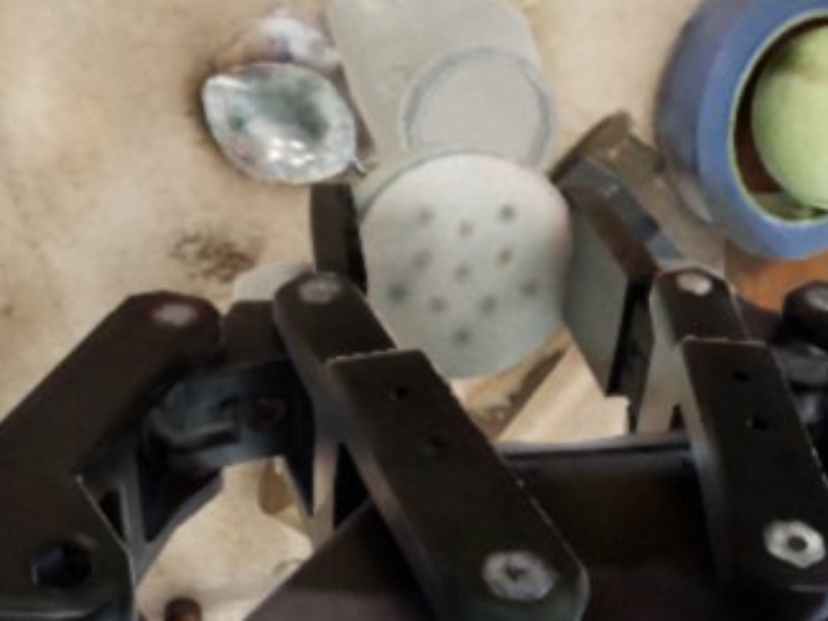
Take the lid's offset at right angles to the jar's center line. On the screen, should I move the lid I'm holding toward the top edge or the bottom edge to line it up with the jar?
top
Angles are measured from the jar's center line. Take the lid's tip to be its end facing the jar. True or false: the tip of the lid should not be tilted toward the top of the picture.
False
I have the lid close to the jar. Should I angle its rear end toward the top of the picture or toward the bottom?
Bottom
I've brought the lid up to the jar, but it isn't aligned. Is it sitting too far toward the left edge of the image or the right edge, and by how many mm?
The left edge, 20.1 mm
